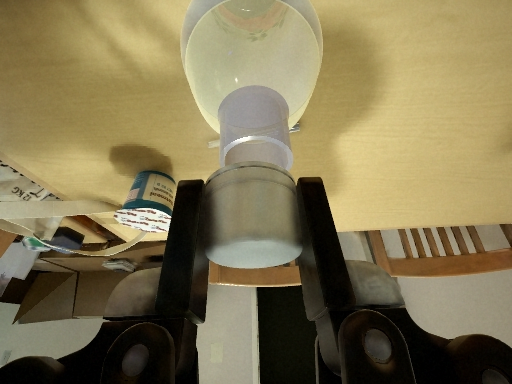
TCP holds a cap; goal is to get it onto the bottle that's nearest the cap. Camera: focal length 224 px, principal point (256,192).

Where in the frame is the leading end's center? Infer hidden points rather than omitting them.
(250,188)

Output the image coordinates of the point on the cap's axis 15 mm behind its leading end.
(251,228)

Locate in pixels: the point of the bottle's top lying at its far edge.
(256,184)

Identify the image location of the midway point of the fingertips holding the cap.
(250,194)

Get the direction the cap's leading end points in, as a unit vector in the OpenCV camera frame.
[-0.04, -0.84, 0.53]

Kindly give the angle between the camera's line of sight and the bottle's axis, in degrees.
50.4

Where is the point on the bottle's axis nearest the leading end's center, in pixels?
(257,176)

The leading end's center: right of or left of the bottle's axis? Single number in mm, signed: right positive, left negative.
-3

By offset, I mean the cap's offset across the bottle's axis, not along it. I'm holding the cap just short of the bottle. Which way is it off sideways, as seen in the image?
Left.

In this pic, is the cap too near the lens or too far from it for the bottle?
Too far

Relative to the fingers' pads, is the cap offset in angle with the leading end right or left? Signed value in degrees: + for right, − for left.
0.1
